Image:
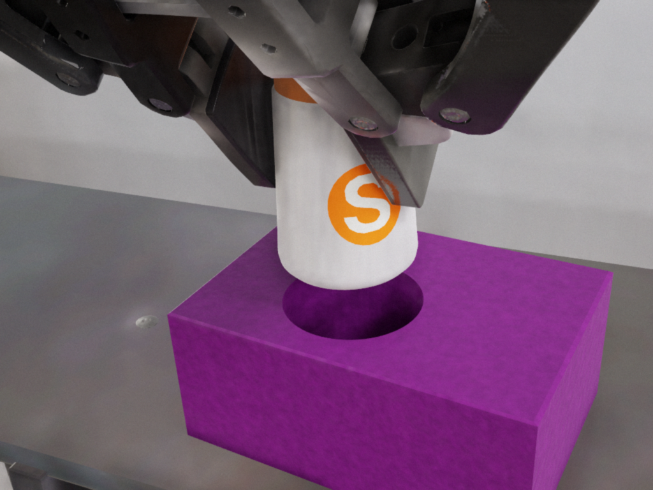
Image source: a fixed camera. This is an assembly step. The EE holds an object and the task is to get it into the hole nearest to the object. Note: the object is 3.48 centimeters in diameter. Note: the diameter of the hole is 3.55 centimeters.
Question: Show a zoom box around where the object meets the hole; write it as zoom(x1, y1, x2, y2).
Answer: zoom(210, 80, 540, 410)
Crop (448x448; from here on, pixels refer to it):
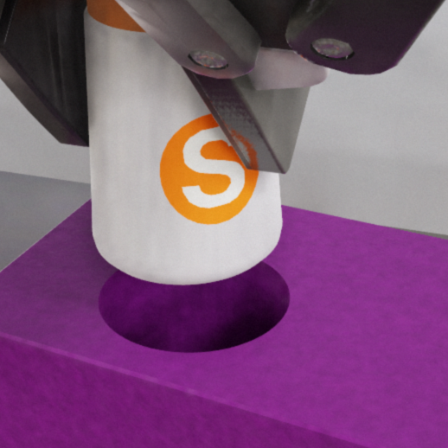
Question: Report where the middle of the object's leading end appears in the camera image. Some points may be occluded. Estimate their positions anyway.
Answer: (187, 240)
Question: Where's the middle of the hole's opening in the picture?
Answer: (193, 296)
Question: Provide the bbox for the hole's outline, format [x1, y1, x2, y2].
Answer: [98, 247, 289, 352]
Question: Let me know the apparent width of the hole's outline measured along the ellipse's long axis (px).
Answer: 191 px
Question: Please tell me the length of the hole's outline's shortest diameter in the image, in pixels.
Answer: 104 px
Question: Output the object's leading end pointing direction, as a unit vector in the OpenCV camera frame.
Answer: [0.06, 0.87, 0.50]
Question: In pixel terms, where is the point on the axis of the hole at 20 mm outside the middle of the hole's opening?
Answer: (189, 201)
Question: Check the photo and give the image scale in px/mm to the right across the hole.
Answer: 5.4
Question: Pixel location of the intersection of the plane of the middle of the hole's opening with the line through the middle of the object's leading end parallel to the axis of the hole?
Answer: (189, 283)
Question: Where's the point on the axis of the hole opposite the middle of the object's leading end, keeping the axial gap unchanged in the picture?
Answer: (191, 253)
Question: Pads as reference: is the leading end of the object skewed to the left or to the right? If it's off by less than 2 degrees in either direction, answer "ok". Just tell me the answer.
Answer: ok
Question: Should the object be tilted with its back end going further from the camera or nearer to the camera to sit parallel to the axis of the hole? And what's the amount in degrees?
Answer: further, 0.6 degrees
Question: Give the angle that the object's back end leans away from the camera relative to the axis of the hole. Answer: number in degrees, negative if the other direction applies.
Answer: -0.6
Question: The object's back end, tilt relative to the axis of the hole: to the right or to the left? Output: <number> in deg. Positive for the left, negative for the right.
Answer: +0.5
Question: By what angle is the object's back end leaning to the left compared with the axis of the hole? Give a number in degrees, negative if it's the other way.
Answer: +0.5
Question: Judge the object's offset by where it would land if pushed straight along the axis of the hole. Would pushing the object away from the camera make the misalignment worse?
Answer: Yes
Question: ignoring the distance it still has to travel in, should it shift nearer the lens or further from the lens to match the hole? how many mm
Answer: nearer the lens, 5 mm
